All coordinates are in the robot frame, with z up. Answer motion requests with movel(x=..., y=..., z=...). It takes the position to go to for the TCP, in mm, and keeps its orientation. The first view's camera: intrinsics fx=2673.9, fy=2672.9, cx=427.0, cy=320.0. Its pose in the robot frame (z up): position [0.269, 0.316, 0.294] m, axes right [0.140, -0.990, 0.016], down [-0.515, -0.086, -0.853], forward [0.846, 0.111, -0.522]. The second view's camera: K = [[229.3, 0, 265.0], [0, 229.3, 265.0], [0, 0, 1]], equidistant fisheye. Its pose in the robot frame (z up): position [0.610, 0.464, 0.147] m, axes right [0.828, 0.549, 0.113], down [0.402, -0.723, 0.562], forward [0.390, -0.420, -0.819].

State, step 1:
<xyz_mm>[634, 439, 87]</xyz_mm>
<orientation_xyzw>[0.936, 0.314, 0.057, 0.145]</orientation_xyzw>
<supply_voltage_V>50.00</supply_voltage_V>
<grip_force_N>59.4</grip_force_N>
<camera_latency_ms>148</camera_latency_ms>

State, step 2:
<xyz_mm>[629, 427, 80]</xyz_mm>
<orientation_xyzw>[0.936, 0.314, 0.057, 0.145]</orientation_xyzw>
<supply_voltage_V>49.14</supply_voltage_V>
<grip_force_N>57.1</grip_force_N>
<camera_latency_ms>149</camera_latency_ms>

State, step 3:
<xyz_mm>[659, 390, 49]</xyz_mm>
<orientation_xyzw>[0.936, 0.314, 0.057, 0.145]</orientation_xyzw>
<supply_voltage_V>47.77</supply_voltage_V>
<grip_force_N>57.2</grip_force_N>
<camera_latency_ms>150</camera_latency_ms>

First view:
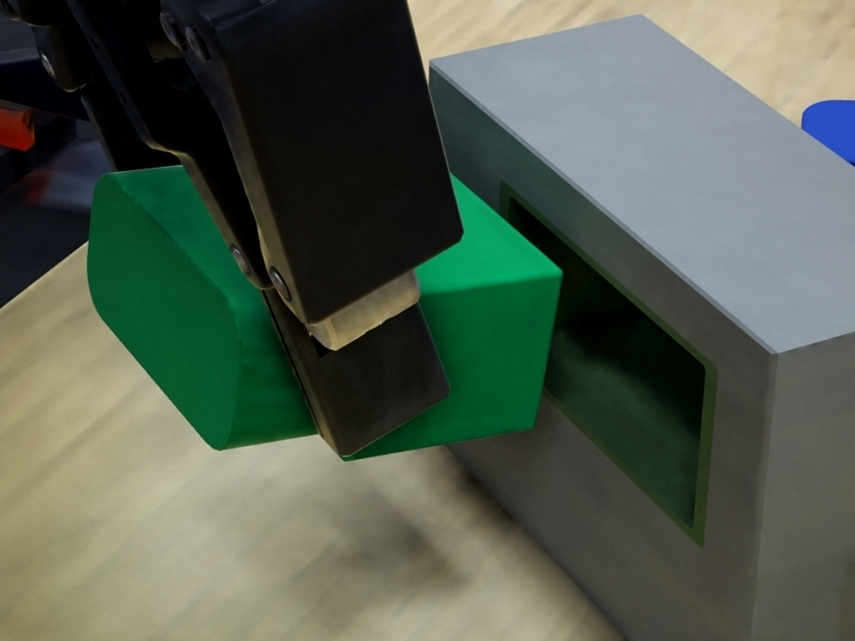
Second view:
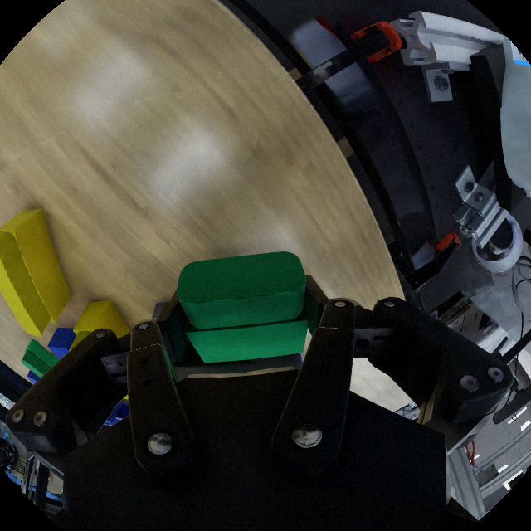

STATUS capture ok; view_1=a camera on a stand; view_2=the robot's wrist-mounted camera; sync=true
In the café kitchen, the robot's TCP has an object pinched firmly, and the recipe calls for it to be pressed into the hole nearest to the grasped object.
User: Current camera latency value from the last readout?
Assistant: 150 ms
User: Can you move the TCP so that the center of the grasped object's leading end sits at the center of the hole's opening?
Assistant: movel(x=637, y=363, z=47)
